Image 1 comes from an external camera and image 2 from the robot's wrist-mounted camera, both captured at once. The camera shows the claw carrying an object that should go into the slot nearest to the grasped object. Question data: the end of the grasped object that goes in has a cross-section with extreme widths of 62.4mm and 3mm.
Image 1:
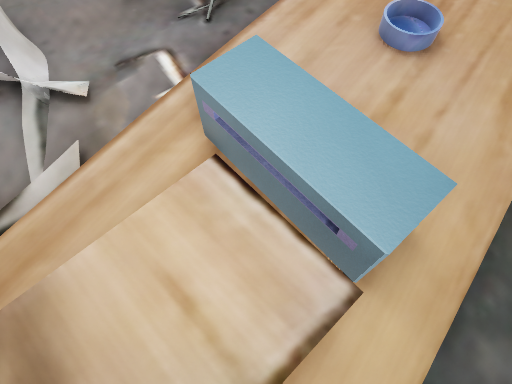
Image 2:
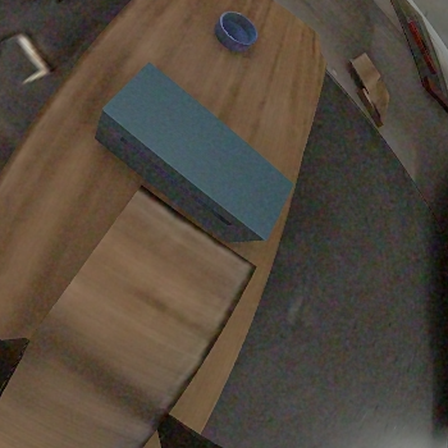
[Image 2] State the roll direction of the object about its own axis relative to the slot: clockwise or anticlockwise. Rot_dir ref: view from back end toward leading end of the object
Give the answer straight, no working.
Anticlockwise
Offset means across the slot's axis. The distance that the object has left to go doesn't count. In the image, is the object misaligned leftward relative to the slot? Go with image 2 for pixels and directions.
No
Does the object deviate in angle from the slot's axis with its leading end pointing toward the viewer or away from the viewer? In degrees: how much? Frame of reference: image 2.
Away, 1°
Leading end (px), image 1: (280, 216)
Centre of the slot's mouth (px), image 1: (269, 168)
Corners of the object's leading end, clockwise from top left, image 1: (215, 153), (364, 291), (361, 294), (217, 158)
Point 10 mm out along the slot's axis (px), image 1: (248, 184)
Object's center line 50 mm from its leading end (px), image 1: (140, 337)
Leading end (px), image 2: (201, 229)
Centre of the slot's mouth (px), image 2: (176, 183)
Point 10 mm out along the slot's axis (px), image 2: (164, 201)
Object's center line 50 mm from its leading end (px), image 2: (135, 330)
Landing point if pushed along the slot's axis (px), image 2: (215, 205)
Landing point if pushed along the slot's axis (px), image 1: (310, 191)
